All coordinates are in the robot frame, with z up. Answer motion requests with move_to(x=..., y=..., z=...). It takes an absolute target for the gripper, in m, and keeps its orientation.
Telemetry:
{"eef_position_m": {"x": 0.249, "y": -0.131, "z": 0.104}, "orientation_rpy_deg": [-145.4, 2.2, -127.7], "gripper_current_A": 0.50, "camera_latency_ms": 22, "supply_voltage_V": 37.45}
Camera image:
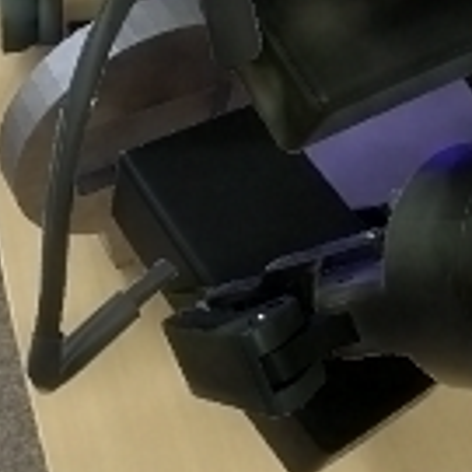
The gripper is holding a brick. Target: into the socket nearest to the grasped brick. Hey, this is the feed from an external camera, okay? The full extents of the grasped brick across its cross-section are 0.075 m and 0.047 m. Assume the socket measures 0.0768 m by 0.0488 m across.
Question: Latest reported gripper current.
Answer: 0.50 A
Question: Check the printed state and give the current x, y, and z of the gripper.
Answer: {"x": 0.249, "y": -0.131, "z": 0.104}
